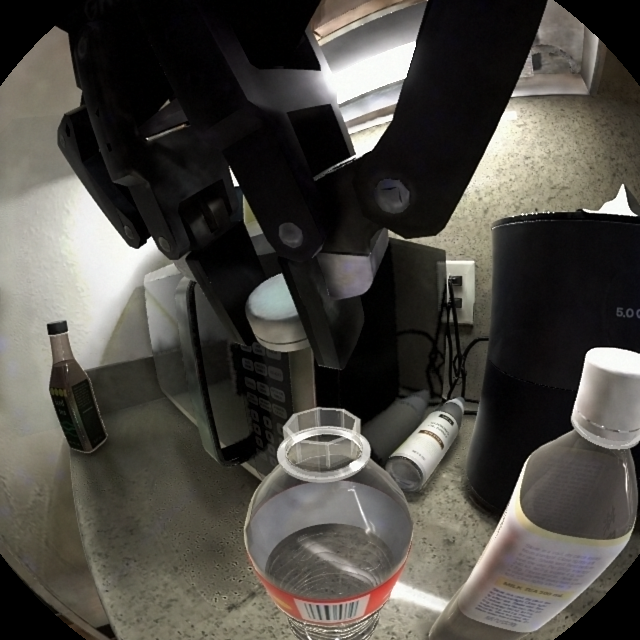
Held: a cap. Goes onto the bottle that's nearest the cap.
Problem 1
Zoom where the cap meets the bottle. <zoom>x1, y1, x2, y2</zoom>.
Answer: <zoom>220, 250, 480, 510</zoom>
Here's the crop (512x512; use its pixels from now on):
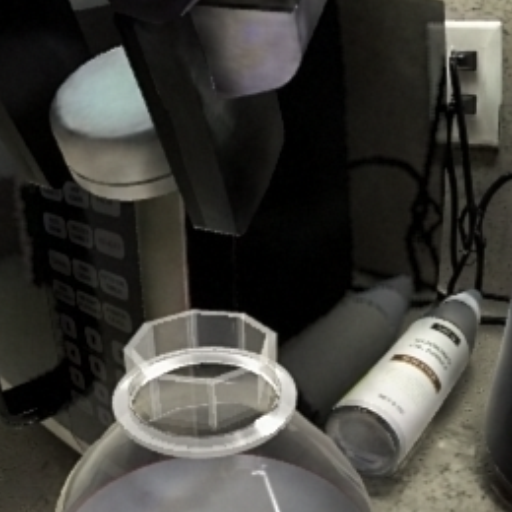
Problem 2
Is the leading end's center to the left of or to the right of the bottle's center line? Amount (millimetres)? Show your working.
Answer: Leading end at [150, 138], bottle at [200, 341]
Gap along the axis ≈ 28.5 mm
Pushed straight on, it lands at [162, 296]
Its miss has a component of 34.5 px to the left
Scale that way ≈ 6.1 px/mm
Offset = 34.5 / 6.1 = 5.7 mm
Answer: left, 5.7 mm
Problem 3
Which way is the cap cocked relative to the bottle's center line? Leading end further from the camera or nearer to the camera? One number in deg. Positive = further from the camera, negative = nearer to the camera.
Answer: +30
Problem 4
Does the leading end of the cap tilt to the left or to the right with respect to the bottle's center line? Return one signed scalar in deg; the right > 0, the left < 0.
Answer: +12
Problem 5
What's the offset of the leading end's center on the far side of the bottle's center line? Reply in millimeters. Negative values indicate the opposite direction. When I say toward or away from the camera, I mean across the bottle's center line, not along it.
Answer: +17.1
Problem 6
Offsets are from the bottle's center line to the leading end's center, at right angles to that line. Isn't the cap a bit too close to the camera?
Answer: No
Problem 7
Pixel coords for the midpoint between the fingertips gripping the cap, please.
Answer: [152, 167]
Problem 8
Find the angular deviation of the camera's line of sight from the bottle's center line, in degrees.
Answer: 59 degrees
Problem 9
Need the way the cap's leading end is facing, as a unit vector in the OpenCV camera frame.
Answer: [0.22, 0.75, 0.63]
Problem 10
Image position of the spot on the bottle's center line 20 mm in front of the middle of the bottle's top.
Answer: [193, 216]
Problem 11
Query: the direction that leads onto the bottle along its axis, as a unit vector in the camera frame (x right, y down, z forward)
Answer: [0.05, 0.99, 0.15]
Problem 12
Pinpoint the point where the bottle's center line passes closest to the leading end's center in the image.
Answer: [189, 155]
